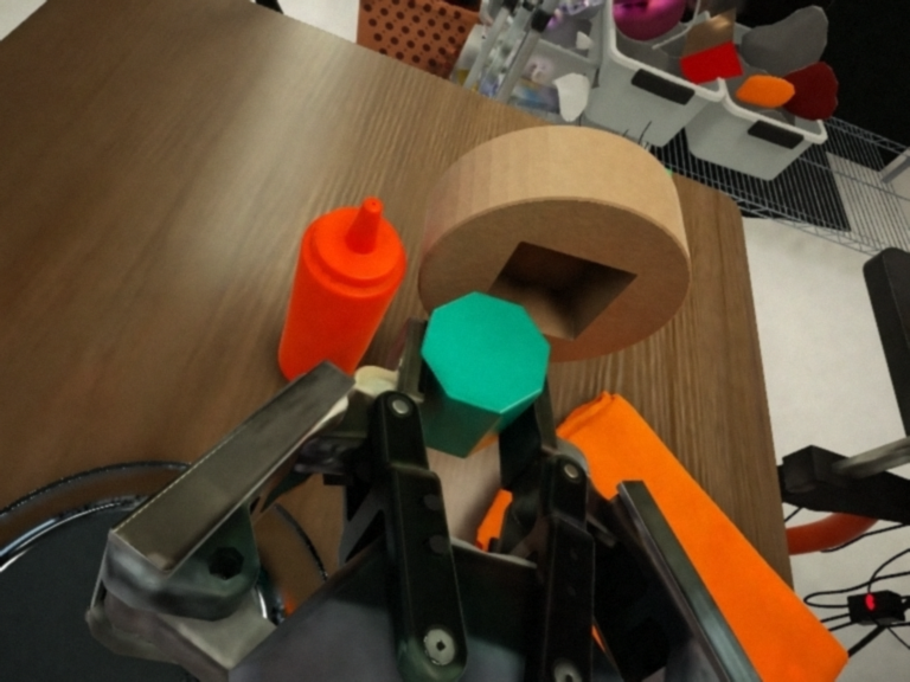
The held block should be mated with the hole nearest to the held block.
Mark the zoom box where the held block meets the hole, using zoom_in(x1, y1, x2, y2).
zoom_in(240, 130, 710, 600)
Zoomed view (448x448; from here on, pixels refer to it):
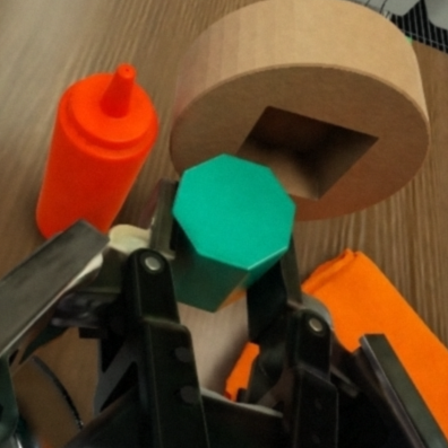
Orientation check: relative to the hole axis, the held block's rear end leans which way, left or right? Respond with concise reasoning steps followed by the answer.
Leading end at x=229, y=190
30 mm back along its center line: x=214, y=266
If it were straight, that would be at x=225, y=267
The difference has a component of 10.8 px left
At about 3.09 px/mm, that's 10.8 / 3.09 = 3.5 mm
Its rear end leans asin(3.5 / 30) = 7° that way, so its leading end points right
Answer: Left
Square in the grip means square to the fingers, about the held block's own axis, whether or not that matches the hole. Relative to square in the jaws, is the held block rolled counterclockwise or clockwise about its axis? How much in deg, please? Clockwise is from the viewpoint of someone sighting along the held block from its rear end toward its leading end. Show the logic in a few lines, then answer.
Across its leading end, its midline runs from x=204, y=183 to x=253, y=198
Square in the fingers, that would run from x=206, y=180 to x=252, y=200
So it's rolled about 10° counterclockwise
Answer: 10 degrees counterclockwise
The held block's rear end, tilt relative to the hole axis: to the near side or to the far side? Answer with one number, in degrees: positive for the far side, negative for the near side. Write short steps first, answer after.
If it were straight, the held block would be seen about 57° from end-on
It's seen about 56° from end-on
Its rear end leans 57 - 56 = 1° to the near side, so its leading end points to the far side
Answer: -1
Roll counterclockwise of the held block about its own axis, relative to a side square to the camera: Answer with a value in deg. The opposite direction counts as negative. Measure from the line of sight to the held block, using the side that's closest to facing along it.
-10
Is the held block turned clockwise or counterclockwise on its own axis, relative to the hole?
Counterclockwise
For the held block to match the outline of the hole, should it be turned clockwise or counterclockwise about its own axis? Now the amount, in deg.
4 degrees clockwise
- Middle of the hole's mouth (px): x=295, y=158
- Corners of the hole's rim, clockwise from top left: x=267, y=105, x=380, y=137, x=317, y=201, x=220, y=176
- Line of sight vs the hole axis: 53 degrees
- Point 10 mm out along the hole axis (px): x=295, y=181
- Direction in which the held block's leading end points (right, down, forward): [0.19, -0.83, 0.53]
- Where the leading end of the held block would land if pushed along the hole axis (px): x=231, y=155
